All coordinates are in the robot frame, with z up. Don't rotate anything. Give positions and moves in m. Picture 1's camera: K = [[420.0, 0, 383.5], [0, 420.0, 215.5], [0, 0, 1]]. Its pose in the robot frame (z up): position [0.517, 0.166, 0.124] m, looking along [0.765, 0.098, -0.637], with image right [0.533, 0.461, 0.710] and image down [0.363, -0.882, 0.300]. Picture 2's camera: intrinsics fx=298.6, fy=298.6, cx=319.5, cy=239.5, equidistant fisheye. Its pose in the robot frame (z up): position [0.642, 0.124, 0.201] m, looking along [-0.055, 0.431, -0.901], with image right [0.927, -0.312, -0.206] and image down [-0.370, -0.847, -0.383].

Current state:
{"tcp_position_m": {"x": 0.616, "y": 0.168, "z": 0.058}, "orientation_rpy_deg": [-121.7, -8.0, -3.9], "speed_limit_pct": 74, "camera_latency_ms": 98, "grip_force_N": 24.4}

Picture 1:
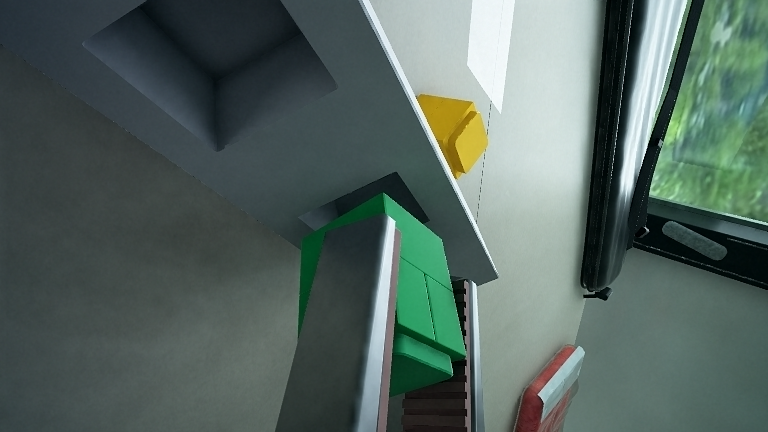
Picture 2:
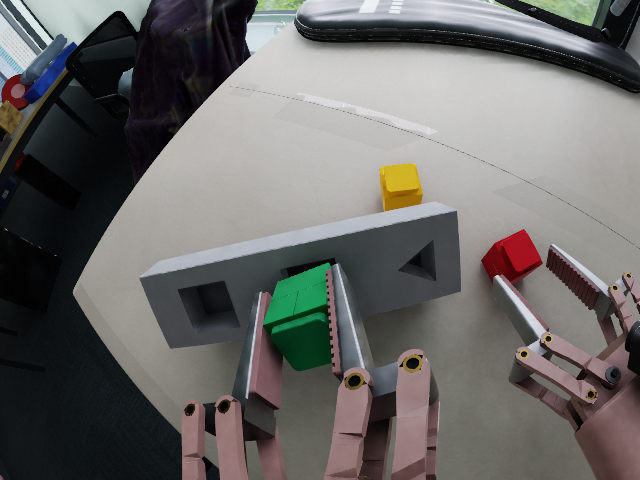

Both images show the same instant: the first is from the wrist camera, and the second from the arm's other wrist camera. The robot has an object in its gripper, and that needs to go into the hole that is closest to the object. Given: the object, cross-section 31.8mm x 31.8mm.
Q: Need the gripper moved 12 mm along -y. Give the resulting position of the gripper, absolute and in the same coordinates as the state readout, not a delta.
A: {"x": 0.616, "y": 0.156, "z": 0.058}
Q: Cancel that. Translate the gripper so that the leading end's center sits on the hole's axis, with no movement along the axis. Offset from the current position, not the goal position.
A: {"x": 0.000, "y": 0.000, "z": 0.000}
